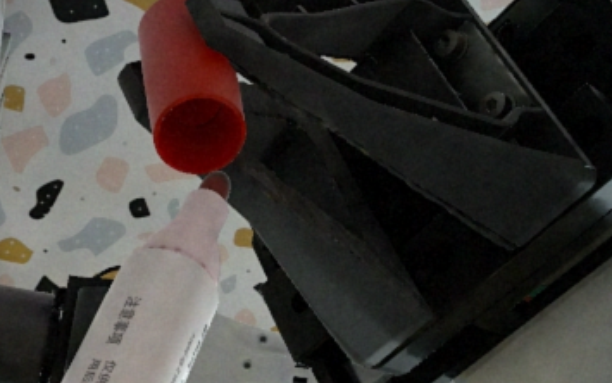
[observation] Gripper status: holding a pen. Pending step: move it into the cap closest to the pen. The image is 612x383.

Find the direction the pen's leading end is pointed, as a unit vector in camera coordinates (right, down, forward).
[0.35, -0.74, 0.57]
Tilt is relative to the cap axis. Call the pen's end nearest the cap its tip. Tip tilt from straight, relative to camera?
3.5° toward the camera.
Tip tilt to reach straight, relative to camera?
3.5° away from the camera.
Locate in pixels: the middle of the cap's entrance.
[199, 135]
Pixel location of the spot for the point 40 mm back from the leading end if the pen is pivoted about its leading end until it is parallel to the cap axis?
[248, 338]
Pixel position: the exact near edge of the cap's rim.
[193, 99]
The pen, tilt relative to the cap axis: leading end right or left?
Right
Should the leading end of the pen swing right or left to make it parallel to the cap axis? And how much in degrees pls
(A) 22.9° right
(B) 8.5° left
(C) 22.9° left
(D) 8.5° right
C
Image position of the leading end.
[221, 174]
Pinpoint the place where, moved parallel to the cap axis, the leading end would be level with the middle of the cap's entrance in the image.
[216, 143]
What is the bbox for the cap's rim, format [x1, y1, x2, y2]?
[159, 99, 239, 169]
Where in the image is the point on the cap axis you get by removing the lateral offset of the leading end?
[204, 166]
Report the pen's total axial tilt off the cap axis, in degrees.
23.1°
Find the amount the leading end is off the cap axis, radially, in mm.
3.3 mm
